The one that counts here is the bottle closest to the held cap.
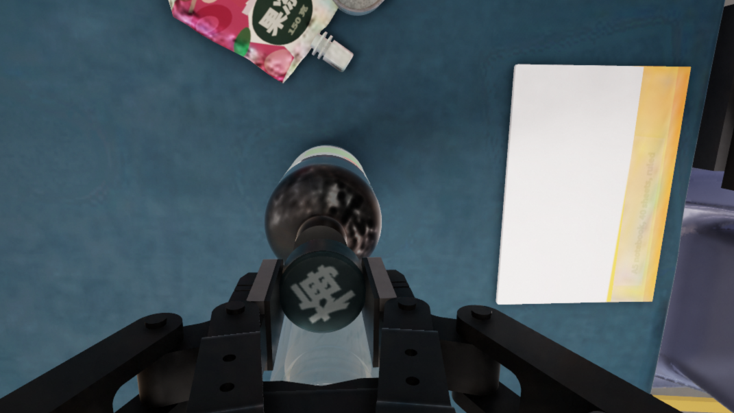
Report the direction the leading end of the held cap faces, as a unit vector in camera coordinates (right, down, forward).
[-0.05, -0.23, 0.97]
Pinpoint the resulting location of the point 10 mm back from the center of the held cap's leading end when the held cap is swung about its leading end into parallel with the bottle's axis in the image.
(322,288)
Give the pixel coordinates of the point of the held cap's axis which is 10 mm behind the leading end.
(322,288)
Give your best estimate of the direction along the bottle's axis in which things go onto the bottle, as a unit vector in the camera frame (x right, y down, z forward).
[-0.04, -0.23, 0.97]
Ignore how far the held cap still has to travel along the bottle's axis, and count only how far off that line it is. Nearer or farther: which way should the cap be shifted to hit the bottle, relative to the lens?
Farther
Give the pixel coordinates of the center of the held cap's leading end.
(322,277)
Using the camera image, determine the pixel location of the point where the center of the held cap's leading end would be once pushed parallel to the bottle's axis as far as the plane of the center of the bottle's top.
(324,248)
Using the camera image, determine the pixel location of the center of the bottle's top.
(320,251)
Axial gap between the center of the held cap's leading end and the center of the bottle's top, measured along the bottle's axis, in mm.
33.2 mm
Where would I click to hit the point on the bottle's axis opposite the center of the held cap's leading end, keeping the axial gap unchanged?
(318,281)
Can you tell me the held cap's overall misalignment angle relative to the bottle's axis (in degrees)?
1.1
